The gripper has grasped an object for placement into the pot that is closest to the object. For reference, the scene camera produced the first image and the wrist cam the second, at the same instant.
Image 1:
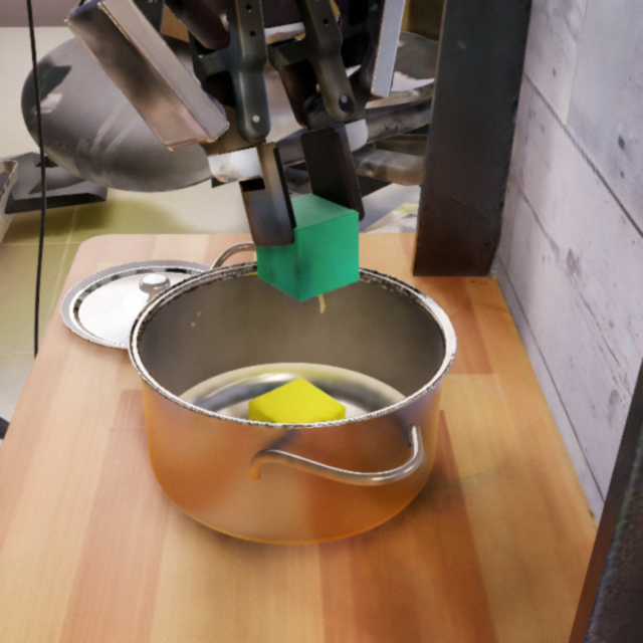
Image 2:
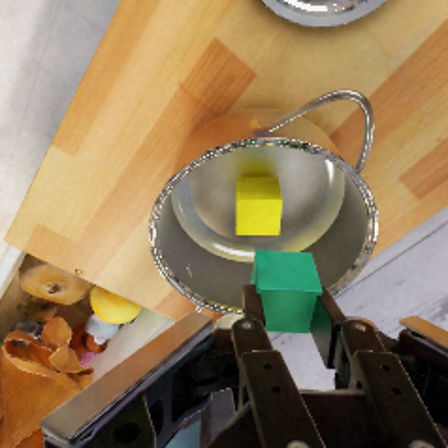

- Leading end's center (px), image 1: (308, 279)
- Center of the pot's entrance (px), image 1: (292, 333)
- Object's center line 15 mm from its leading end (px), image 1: (307, 244)
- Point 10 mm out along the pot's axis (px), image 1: (293, 311)
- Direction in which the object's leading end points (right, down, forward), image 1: [0.03, 0.89, 0.46]
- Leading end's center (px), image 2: (279, 272)
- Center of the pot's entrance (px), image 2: (262, 246)
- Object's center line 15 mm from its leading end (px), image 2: (282, 291)
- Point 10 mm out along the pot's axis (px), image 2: (263, 257)
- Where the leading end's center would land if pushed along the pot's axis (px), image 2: (275, 246)
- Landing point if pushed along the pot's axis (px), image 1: (307, 327)
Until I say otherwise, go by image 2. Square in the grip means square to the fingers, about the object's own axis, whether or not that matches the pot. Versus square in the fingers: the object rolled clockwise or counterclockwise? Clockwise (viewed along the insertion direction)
Clockwise
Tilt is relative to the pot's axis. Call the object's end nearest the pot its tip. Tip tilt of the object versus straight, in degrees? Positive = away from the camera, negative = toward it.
+3.3°
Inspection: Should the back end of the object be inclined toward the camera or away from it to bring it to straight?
The back end should be inclined 3.3° away from the camera.
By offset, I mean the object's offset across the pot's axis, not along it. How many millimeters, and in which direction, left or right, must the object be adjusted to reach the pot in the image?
8 mm, left
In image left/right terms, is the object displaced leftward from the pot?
No
